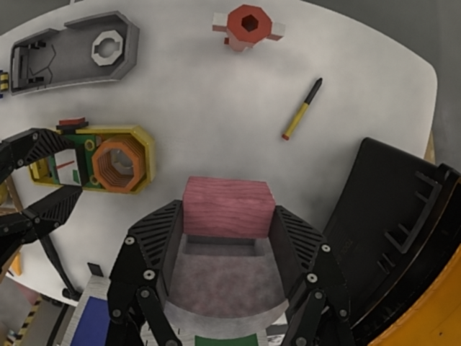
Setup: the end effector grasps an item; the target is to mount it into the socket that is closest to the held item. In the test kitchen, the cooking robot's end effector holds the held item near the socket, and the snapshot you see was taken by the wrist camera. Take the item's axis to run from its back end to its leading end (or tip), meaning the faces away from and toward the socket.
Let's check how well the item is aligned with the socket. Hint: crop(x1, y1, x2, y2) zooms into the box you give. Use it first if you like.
crop(170, 150, 330, 310)
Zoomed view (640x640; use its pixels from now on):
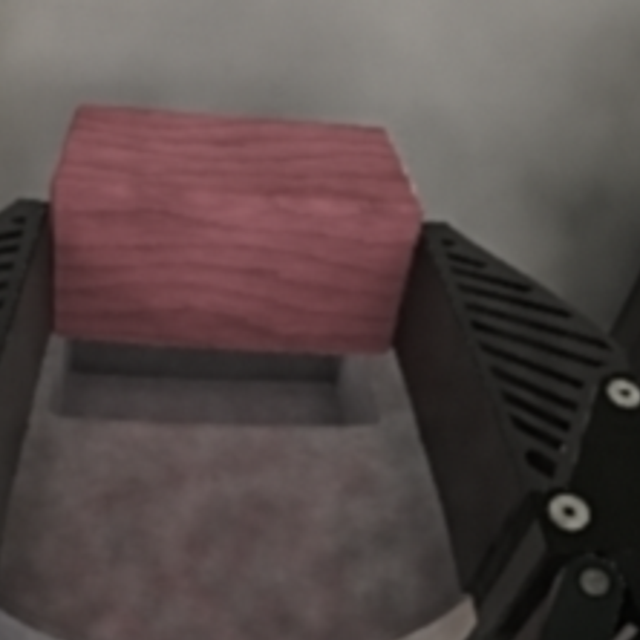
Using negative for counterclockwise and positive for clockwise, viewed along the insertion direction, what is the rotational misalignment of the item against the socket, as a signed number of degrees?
+2.2°
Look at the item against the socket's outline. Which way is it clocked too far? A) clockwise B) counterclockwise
A
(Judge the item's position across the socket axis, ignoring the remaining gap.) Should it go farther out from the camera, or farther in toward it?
Farther in toward the camera, 3.9 mm.
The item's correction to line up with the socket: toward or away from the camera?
Toward
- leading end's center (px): [220, 299]
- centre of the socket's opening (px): [213, 365]
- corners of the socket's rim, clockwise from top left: [64, 305], [349, 317], [383, 424], [47, 415]
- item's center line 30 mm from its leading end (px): [235, 170]
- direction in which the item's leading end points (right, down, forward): [-0.10, 0.92, 0.38]
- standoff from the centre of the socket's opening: 14.4 mm
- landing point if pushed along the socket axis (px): [214, 353]
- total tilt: 0.6°
